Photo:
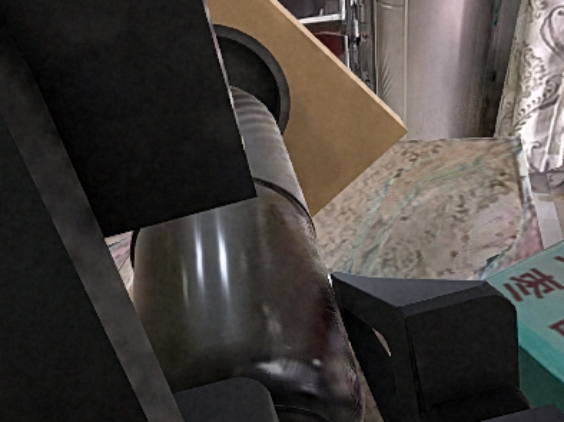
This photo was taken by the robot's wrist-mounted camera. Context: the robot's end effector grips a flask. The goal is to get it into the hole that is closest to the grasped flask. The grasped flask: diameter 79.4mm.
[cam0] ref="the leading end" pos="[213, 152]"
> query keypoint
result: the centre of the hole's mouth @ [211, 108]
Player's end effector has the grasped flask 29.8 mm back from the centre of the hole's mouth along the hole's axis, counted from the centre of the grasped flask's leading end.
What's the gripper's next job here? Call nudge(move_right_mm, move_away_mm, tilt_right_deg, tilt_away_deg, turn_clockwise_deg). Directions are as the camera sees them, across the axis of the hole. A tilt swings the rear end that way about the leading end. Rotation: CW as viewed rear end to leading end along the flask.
nudge(-1.3, -12.7, -3, 4, 0)
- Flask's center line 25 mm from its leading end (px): [215, 174]
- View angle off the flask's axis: 27 degrees
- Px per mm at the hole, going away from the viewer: 1.6
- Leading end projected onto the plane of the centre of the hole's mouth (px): [213, 128]
